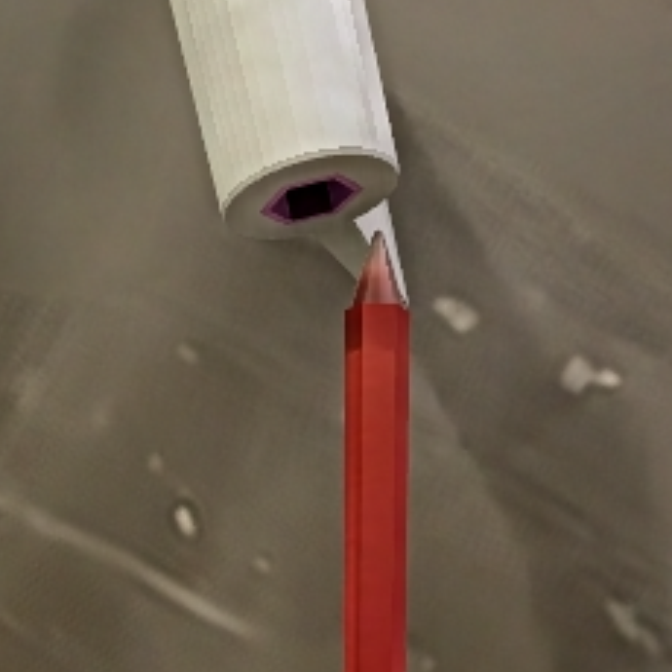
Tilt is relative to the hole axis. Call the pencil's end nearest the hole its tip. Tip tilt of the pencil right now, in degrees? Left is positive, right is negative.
-13°

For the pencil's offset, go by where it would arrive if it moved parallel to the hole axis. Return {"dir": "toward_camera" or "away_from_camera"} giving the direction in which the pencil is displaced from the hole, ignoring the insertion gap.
{"dir": "away_from_camera"}

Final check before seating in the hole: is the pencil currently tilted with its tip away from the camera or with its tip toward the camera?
It is tilted with its tip 2° away from the camera.

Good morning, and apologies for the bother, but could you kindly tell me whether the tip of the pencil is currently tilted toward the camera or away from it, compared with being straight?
Away

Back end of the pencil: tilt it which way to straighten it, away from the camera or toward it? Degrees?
Away from the camera, 2°

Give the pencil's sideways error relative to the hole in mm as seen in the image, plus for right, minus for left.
+7.2 mm
